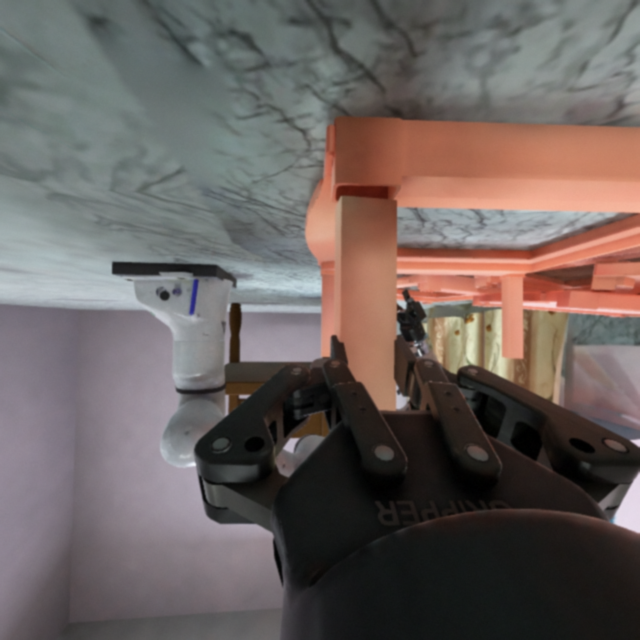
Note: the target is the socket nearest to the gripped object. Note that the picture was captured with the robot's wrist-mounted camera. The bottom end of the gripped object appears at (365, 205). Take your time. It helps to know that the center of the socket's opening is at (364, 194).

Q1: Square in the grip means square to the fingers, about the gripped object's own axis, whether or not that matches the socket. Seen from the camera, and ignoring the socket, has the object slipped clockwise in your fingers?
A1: Yes
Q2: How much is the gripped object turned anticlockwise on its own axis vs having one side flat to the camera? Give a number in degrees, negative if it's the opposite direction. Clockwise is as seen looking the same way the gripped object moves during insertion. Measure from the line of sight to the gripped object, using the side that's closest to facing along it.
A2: -18
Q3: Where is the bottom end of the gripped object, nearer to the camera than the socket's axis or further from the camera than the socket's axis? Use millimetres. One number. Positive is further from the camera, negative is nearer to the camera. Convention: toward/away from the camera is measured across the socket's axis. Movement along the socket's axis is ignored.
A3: 4.4
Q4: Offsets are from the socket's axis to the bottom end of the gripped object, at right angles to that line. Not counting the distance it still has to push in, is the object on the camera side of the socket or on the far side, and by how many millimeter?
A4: On the far side, 4.4 mm.
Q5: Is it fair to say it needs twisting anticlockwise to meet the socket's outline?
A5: Yes
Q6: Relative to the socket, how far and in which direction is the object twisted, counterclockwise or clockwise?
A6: It's twisted 7° clockwise.
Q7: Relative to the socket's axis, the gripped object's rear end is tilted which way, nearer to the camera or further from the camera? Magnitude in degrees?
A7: 0°
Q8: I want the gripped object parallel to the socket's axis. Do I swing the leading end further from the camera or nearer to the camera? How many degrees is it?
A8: 0°
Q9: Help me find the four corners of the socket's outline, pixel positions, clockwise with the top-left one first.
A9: (336, 184), (399, 186), (389, 202), (334, 201)
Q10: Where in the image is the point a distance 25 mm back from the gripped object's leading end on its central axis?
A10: (364, 243)
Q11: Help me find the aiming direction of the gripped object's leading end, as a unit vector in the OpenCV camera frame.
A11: [0.01, -1.00, 0.02]
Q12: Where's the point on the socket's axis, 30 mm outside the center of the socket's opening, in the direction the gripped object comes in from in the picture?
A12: (364, 241)
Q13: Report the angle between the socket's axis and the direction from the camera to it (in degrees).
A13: 63
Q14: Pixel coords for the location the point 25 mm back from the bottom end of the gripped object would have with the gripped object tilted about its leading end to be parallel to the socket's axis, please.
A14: (364, 243)
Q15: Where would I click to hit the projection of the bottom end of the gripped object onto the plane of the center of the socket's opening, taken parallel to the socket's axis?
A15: (365, 197)
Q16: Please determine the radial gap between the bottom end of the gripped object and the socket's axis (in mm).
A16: 4.4
